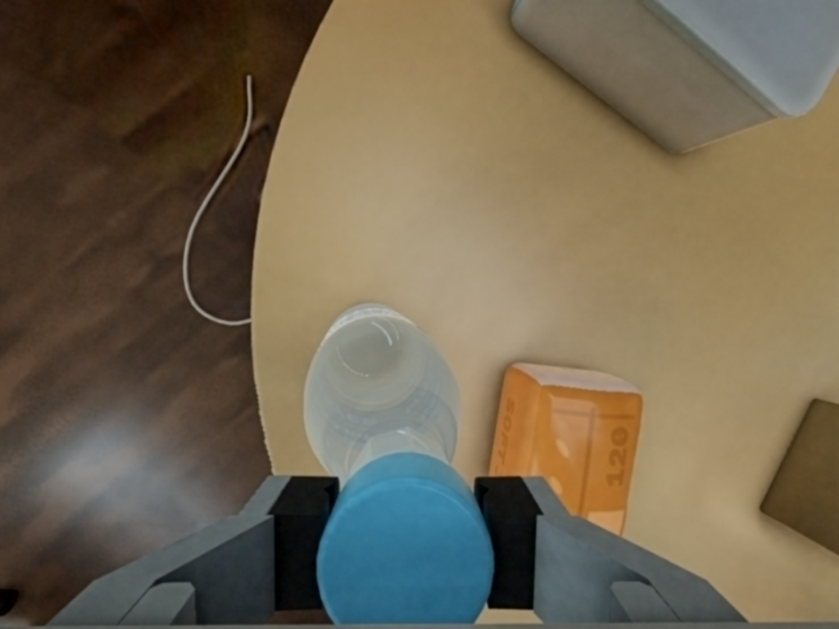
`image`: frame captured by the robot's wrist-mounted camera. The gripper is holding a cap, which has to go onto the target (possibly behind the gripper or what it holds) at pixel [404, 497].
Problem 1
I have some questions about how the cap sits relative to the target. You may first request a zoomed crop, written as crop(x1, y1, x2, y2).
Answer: crop(310, 349, 590, 629)
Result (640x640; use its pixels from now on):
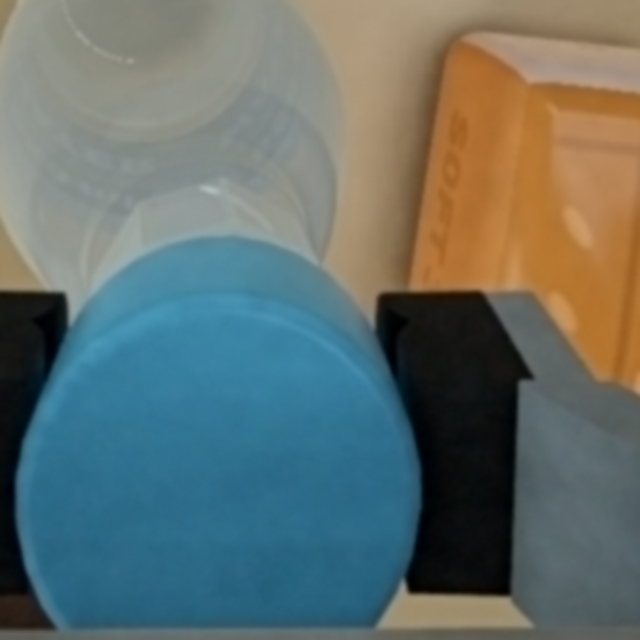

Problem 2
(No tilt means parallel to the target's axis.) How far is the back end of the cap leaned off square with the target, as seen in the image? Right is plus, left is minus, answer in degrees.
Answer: -6°

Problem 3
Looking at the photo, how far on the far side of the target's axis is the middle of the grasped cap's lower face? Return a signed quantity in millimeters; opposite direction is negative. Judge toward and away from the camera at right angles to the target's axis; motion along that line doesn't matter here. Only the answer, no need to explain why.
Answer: 0.2

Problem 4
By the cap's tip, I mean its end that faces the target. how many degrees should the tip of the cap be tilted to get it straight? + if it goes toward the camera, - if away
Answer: +7°

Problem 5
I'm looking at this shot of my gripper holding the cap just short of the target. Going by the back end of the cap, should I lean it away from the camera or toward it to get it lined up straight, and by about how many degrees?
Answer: Away from the camera, 7°
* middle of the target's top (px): (217,338)
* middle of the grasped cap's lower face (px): (220,399)
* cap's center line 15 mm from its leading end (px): (219,506)
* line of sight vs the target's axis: 31°
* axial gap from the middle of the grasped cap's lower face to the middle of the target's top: 9.3 mm
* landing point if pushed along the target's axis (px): (209,342)
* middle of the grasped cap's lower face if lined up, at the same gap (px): (229,395)
